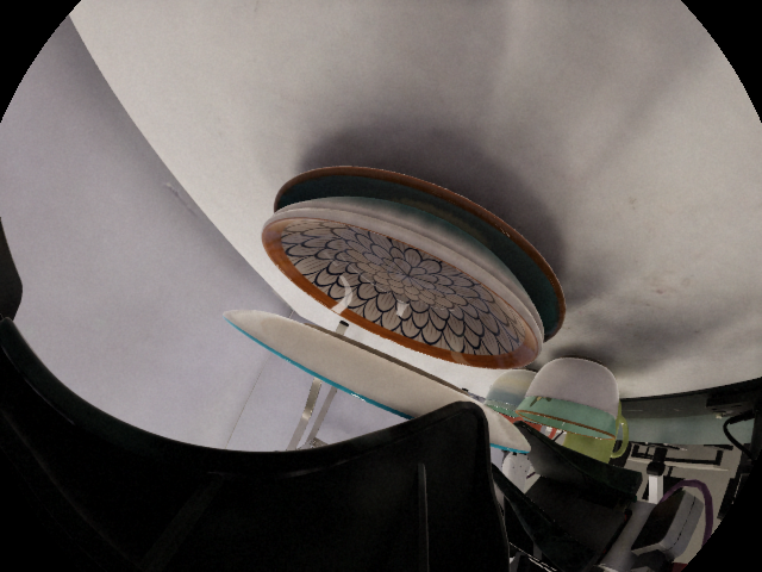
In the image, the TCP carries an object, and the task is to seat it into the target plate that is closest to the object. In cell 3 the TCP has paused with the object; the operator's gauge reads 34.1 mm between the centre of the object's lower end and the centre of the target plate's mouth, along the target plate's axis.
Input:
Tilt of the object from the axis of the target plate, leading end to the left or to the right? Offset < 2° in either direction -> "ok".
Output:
ok

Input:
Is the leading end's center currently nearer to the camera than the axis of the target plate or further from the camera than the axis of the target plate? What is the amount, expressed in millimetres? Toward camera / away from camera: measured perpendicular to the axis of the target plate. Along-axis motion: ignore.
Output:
Can't tell exactly from this view: probably between 5 mm nearer and 9 mm further. I'd look again from closer, or from another side.

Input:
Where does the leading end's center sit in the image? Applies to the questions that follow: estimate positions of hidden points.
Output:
(384, 364)

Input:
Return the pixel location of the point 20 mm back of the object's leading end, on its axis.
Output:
(372, 391)

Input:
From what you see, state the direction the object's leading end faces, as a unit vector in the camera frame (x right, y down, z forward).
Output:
[0.41, -0.86, 0.32]

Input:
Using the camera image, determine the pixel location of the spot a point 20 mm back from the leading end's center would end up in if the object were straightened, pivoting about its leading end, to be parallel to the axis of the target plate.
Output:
(372, 391)
